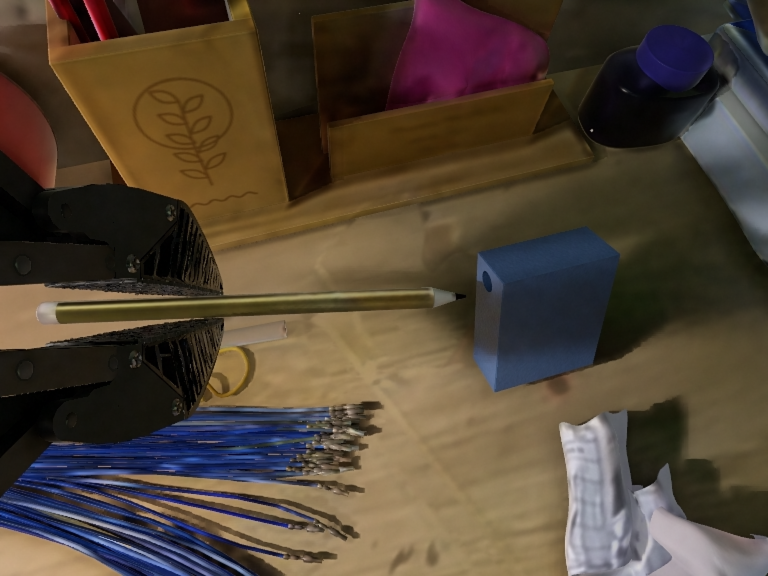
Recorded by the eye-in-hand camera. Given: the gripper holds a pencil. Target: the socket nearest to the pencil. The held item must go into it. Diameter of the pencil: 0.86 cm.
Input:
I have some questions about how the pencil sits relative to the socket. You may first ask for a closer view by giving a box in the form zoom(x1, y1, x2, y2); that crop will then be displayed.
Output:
zoom(390, 230, 550, 390)
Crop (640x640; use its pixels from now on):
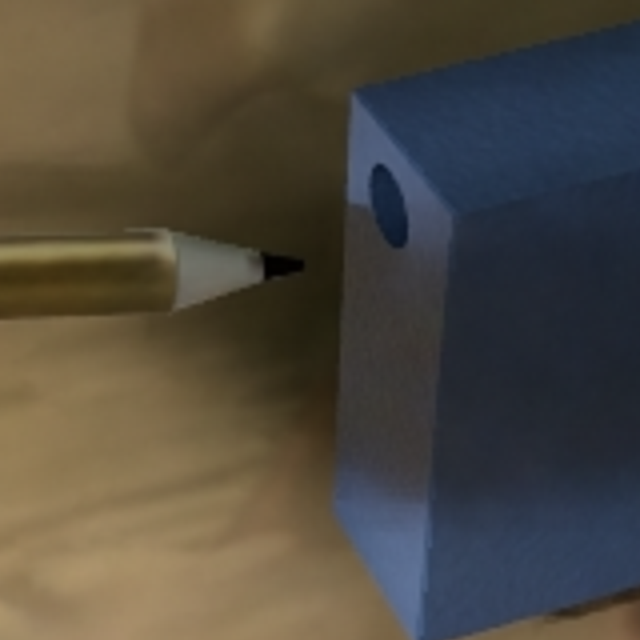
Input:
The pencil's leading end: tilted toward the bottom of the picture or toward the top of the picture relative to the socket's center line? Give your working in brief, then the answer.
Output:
Leading end at (306, 265)
20 mm back along its center line: (114, 272)
If it were straight, that would be at (122, 312)
The difference has a component of 40.0 px toward the top of the picture
At about 9.87 px/mm, that's 40.0 / 9.87 = 4.1 mm
Its tail end leans asin(4.1 / 20) = 12° that way, so its leading end points toward the bottom of the picture
Final answer: down
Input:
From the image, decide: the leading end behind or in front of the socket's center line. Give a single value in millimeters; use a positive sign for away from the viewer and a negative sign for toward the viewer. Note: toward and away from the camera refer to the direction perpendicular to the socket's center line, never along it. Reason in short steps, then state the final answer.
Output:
Leading end at (306, 265), socket at (388, 206)
Gap along the axis ≈ 12.0 mm
Pushed straight in, it lands at (413, 237)
Its miss has a component of 15.8 px toward the viewer
Scale that way ≈ 3.59 px/mm
Offset = 15.8 / 3.59 = 4.4 mm
Final answer: -4.4
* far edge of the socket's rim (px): (372, 211)
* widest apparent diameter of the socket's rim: 88 px
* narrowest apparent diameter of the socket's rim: 33 px
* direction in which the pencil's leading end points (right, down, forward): [0.99, -0.04, 0.11]
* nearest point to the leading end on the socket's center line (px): (283, 233)
